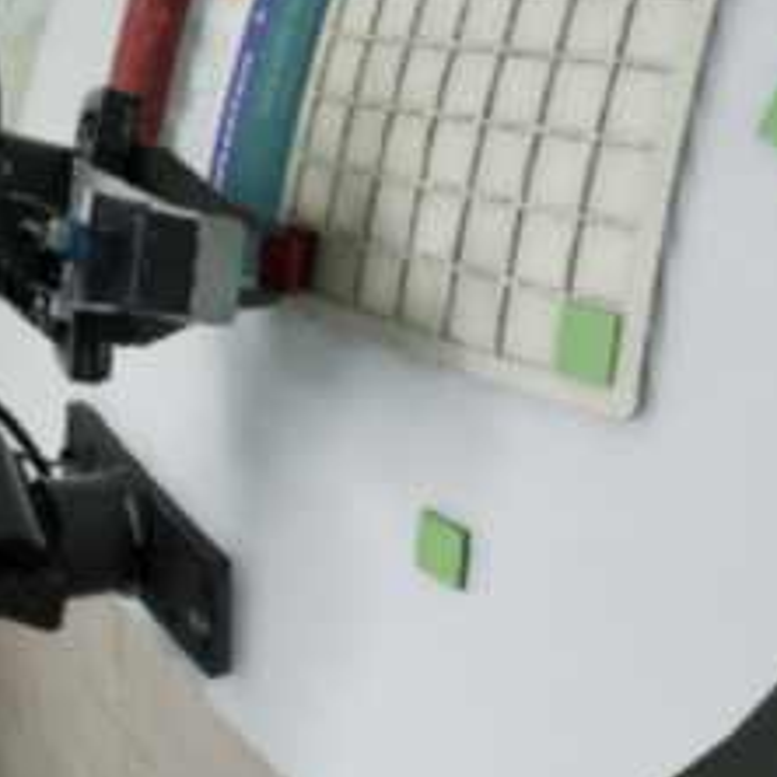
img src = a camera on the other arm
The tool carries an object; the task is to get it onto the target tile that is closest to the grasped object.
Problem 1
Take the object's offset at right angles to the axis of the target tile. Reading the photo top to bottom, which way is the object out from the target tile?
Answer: Toward the bottom
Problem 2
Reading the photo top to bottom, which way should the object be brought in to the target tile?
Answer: Toward the top
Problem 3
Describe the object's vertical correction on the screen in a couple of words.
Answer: Move it up
